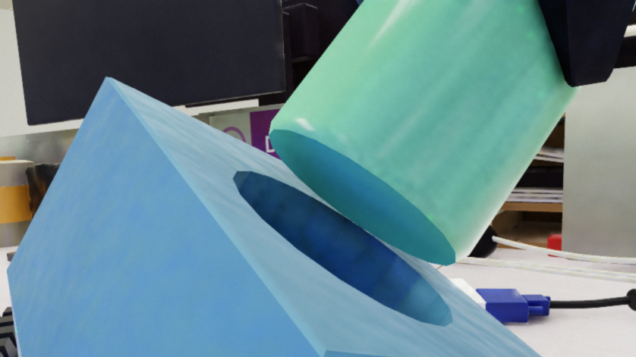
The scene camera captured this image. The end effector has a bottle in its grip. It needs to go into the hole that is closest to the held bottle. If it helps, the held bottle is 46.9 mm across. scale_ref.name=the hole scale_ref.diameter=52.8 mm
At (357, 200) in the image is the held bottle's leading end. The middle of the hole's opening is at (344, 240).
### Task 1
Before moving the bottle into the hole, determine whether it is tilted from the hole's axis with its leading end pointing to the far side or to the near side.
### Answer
near side
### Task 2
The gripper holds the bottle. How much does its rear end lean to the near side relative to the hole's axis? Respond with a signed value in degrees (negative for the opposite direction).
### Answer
-20
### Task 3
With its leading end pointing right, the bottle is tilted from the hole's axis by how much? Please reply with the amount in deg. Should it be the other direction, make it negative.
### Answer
-1
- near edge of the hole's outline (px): (326, 270)
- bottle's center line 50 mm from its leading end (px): (489, 17)
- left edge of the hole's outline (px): (240, 170)
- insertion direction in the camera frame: [-0.54, 0.82, 0.21]
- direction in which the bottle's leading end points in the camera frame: [-0.59, 0.80, -0.13]
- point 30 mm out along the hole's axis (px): (428, 117)
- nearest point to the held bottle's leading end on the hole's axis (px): (367, 206)
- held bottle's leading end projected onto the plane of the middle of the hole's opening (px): (334, 235)
